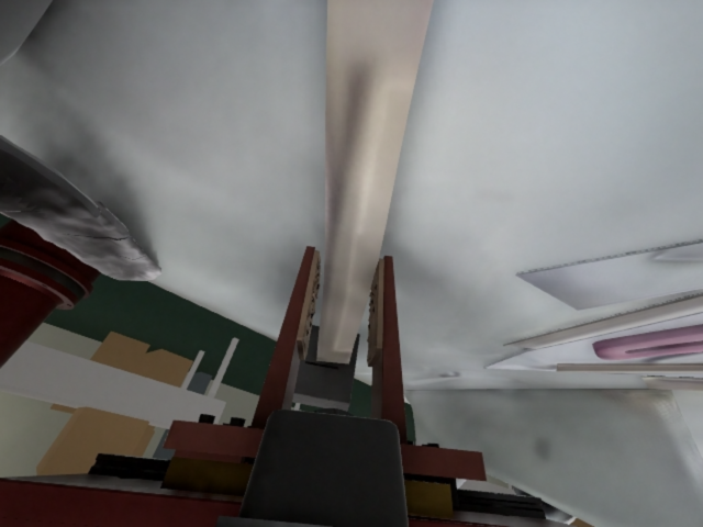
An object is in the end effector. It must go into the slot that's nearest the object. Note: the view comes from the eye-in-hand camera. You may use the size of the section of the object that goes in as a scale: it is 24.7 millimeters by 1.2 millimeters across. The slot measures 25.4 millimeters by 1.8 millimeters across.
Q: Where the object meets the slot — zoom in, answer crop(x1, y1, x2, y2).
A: crop(270, 290, 380, 400)
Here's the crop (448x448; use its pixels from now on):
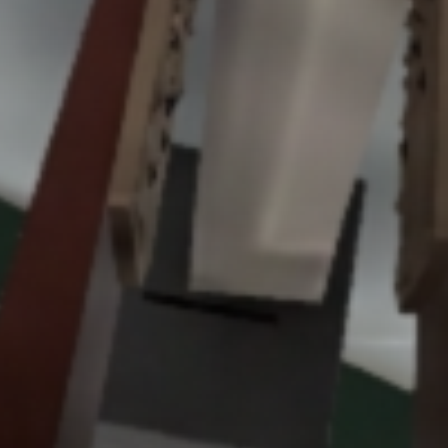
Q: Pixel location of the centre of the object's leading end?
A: (256, 293)
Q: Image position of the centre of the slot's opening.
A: (209, 307)
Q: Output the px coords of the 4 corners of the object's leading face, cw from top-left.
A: (191, 283), (321, 298), (321, 304), (190, 289)
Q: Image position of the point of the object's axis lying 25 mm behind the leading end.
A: (263, 242)
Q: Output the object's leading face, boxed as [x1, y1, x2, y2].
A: [190, 283, 321, 304]
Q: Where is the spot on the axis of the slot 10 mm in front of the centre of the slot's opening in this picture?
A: (209, 290)
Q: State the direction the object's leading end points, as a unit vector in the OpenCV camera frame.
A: [-0.10, 0.62, 0.77]
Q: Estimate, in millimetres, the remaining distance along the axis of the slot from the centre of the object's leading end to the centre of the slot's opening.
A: Unclear at this size: probably 0 to 16 mm. A closer look would settle it.
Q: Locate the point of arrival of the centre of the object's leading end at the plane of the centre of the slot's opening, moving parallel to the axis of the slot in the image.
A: (256, 294)
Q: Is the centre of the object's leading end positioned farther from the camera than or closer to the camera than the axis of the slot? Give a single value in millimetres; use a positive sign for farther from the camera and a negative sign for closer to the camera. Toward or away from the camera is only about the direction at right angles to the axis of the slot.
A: 2.7
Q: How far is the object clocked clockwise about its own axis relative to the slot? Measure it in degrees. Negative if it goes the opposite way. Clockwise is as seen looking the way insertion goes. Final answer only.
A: -4
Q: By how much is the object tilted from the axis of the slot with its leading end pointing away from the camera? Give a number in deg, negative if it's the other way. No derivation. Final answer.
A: -2
